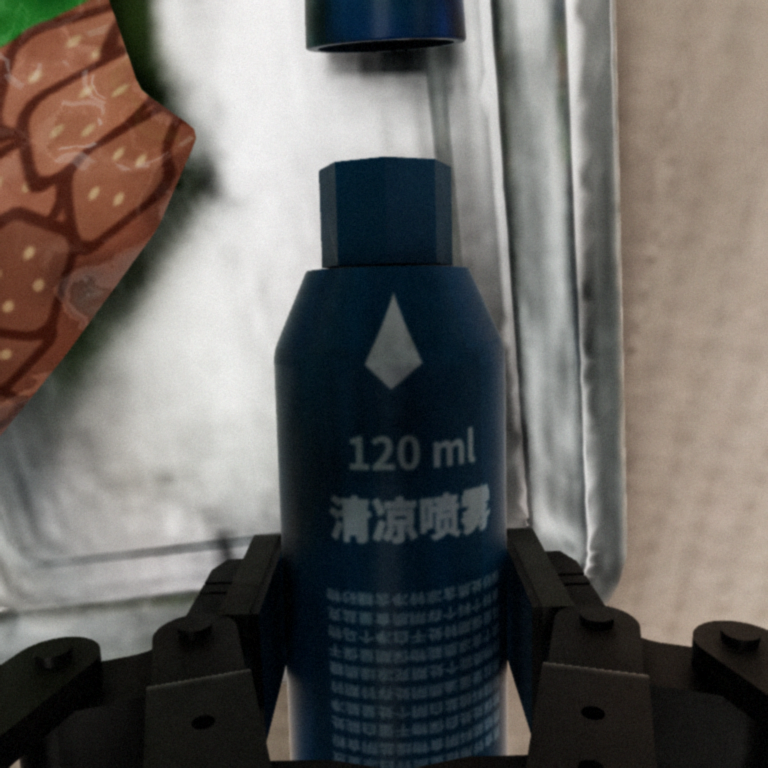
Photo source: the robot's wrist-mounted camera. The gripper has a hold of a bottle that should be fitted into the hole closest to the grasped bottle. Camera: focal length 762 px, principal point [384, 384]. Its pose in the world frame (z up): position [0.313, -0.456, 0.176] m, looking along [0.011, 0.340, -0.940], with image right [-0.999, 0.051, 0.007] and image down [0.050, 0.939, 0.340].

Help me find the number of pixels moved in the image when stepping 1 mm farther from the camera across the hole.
0.4
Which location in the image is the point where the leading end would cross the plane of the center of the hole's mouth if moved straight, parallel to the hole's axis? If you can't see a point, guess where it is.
[378, 41]
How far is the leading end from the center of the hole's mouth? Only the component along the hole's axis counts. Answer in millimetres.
20.8 mm
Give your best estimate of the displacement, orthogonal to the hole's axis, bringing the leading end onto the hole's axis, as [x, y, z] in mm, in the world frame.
[-1.3, 0.0, -10.9]
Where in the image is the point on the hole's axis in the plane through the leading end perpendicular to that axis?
[391, 164]
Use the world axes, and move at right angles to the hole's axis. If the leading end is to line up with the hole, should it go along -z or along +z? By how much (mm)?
Unclear from this view: somewhere between 15.0 mm -z and 5.0 mm -z. I'd look again from closer, or from another side.
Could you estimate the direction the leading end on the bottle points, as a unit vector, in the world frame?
[-0.03, -0.97, -0.24]
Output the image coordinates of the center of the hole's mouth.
[385, 46]
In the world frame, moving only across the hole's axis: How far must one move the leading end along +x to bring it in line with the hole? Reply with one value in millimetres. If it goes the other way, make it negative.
-1.3
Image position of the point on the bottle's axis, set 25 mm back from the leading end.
[388, 309]
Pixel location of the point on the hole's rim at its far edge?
[385, 51]
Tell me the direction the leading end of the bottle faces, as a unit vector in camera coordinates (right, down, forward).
[-0.02, -0.99, -0.11]
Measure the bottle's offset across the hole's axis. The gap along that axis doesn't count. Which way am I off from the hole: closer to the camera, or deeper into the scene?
Closer to the camera.
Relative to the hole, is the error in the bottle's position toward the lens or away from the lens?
Toward the lens
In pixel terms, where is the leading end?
[384, 168]
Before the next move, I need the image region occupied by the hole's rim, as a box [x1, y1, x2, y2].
[319, 39, 453, 52]
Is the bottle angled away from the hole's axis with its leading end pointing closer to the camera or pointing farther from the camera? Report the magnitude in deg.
14 degrees farther
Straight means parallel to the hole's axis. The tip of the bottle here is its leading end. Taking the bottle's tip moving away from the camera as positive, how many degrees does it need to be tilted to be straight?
-14°
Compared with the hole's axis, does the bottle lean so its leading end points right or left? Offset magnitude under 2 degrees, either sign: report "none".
none
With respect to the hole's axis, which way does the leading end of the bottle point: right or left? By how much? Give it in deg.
1 degree right
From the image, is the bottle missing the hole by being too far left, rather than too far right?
Yes
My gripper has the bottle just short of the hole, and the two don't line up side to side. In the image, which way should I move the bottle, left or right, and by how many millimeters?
Right, 1.2 mm
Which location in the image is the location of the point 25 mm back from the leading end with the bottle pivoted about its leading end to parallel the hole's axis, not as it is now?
[391, 304]
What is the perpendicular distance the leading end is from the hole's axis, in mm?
11.0
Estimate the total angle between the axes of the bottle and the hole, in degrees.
14
